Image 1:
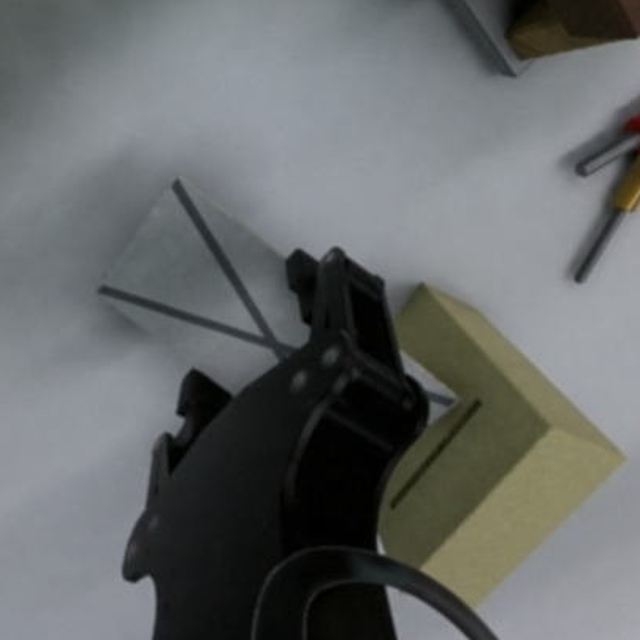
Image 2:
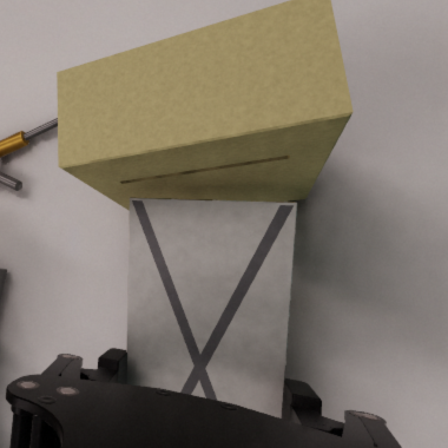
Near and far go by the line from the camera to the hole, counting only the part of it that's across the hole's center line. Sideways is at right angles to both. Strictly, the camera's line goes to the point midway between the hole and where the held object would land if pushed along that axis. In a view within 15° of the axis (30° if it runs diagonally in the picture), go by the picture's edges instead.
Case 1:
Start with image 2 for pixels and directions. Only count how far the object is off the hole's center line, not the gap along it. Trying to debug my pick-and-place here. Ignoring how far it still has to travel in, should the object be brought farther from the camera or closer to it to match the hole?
Closer
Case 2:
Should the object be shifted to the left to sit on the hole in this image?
Yes
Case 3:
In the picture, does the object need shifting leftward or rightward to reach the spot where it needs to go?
It needs shifting leftward.
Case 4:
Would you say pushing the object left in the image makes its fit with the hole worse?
No
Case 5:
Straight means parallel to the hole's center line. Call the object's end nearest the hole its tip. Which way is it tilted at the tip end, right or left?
right
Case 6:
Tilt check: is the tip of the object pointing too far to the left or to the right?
right
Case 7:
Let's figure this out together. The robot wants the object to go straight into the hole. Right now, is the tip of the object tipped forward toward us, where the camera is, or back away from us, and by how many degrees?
Forward toward us, 18 degrees.
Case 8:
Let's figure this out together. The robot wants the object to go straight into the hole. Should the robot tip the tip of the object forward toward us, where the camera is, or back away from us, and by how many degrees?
Back away from us, 18 degrees.
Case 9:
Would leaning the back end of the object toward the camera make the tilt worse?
No
